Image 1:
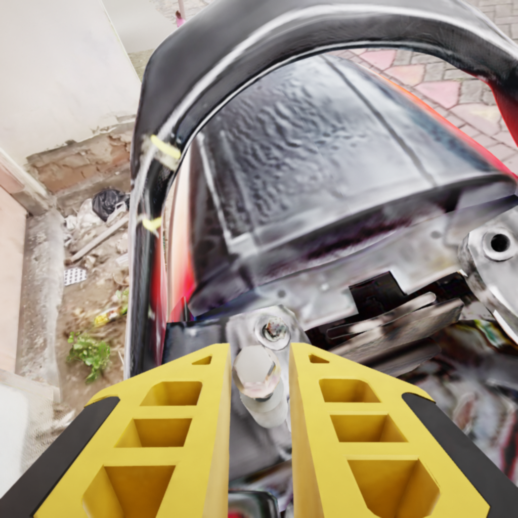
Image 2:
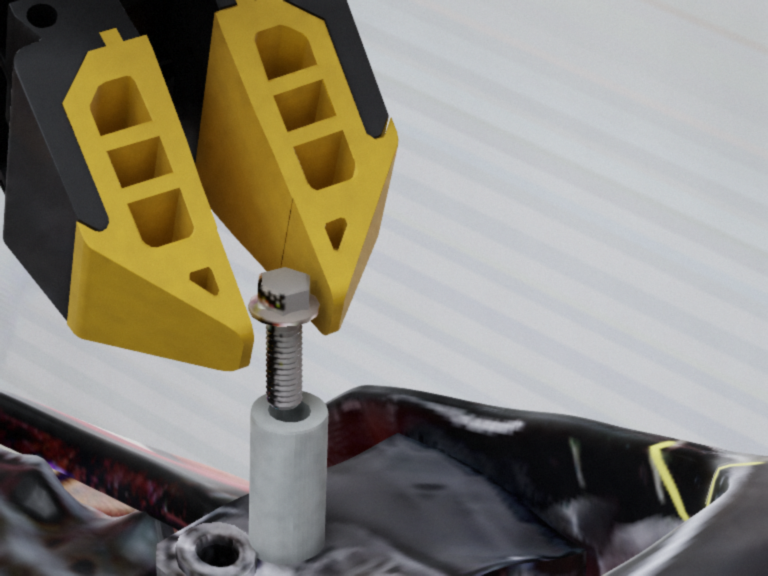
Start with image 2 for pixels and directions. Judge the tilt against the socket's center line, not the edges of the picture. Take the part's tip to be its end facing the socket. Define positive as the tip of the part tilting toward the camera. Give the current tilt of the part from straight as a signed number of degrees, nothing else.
2

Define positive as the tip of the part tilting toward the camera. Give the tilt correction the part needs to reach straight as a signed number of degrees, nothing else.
-2

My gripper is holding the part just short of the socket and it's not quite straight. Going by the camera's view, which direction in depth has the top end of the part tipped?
Away from the camera

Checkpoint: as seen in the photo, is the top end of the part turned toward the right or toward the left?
left

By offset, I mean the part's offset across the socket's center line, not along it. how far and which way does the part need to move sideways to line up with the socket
1.0 mm right

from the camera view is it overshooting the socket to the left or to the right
to the left

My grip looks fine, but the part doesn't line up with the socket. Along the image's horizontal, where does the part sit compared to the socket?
To the left of it.
